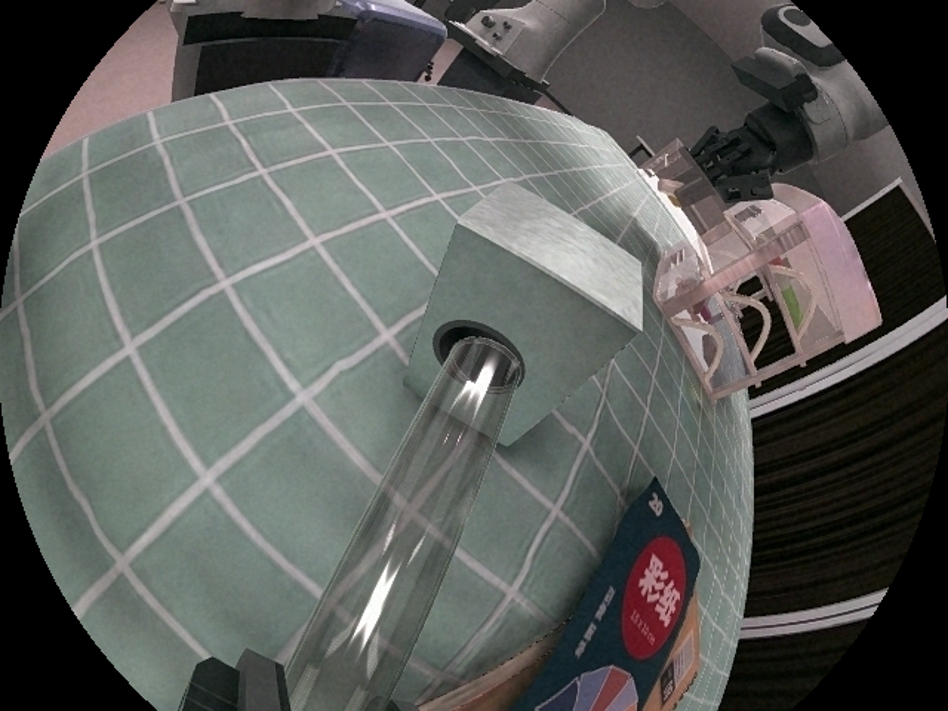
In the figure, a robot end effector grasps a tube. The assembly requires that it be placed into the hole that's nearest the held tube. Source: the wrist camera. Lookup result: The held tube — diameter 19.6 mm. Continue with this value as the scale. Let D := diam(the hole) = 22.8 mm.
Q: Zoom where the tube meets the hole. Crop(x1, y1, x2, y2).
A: crop(270, 300, 640, 670)
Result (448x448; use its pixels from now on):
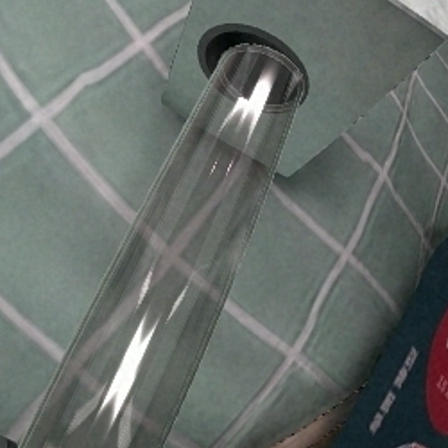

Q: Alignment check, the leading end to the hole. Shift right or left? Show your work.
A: Leading end at (261, 77), hole at (251, 72)
Gap along the axis ≈ 1.4 mm
Pushed straight in, it lands at (263, 73)
Its miss has a component of 11.4 px right
Scale that way ≈ 4.57 px/mm
Offset = 11.4 / 4.57 = 2.5 mm
Answer: left

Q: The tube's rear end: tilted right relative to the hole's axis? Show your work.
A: Leading end at (261, 77)
50 mm back along its center line: (158, 304)
If it were straight, that would be at (140, 295)
The difference has a component of 20.0 px right
At about 6.43 px/mm, that's 20.0 / 6.43 = 3.1 mm
Its rear end leans asin(3.1 / 50) = 4° that way, so its leading end points left
Answer: yes

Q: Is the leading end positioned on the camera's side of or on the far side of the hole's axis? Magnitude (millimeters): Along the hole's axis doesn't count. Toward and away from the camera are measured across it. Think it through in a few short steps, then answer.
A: Leading end at (261, 77), hole at (251, 72)
Gap along the axis ≈ 1.4 mm
Pushed straight in, it lands at (263, 73)
Its miss has a component of 5.5 px towards the camera
Scale that way ≈ 2.91 px/mm
Offset = 5.5 / 2.91 = 1.9 mm
Answer: 1.9 mm to the camera's side

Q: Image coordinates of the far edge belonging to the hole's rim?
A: (237, 98)

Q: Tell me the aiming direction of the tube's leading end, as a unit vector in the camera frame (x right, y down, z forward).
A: [0.33, -0.69, 0.65]
